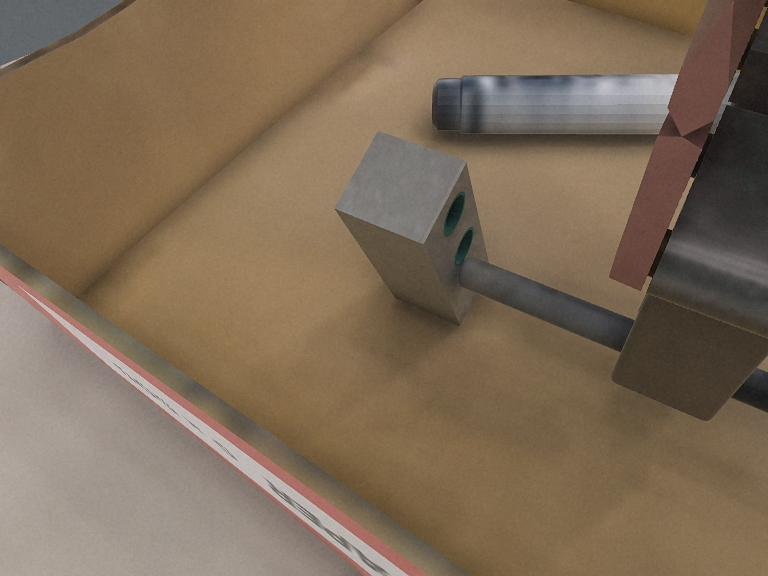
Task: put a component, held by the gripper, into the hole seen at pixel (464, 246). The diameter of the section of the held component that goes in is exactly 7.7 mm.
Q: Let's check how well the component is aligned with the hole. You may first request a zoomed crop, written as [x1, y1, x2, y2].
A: [420, 190, 590, 360]
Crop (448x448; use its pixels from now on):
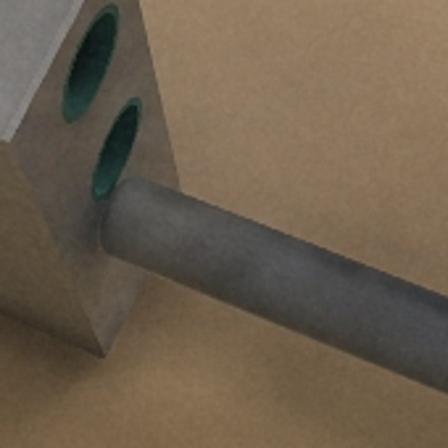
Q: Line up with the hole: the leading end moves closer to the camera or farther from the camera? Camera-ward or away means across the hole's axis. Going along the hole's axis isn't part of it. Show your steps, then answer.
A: Leading end at (112, 211), hole at (116, 149)
Gap along the axis ≈ 0.5 mm
Pushed straight in, it lands at (106, 209)
Its miss has a component of 13.3 px farther from the camera
Scale that way ≈ 2.92 px/mm
Offset = 13.3 / 2.92 = 4.6 mm
=> Closer
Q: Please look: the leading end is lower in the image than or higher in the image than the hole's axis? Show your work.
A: Leading end at (112, 211), hole at (116, 149)
Gap along the axis ≈ 0.5 mm
Pushed straight in, it lands at (106, 209)
Its miss has a component of 58.8 px down in the image
Scale that way ≈ 11.23 px/mm
Offset = 58.8 / 11.23 = 5.2 mm
=> Lower
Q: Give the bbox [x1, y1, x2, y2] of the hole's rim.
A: [94, 104, 138, 194]
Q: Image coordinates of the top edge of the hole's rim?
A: (135, 104)
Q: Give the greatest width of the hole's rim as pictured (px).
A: 96 px
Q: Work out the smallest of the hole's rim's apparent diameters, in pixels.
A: 25 px
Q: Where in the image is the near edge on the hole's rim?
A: (104, 144)
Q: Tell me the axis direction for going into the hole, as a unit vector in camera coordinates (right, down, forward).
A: [-0.86, -0.38, 0.35]
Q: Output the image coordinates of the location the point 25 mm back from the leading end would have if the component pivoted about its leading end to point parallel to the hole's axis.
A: (374, 318)
